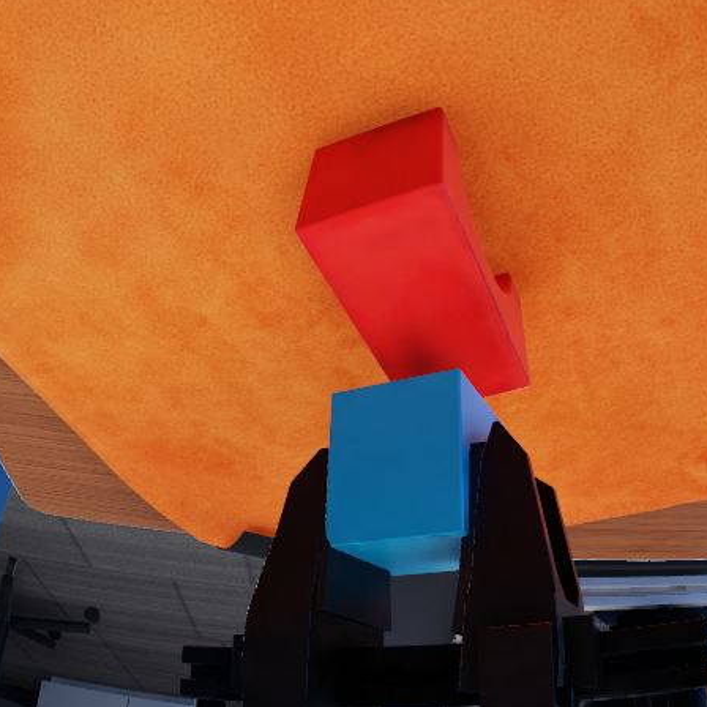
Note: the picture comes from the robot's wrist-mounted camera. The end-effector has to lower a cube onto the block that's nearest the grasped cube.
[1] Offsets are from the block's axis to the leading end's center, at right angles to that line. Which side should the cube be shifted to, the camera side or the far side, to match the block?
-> The camera side, 11 mm.
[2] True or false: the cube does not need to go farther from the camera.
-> True
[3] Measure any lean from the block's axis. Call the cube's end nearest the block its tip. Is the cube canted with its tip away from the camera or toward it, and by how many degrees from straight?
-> Tip toward the camera, 14.9°
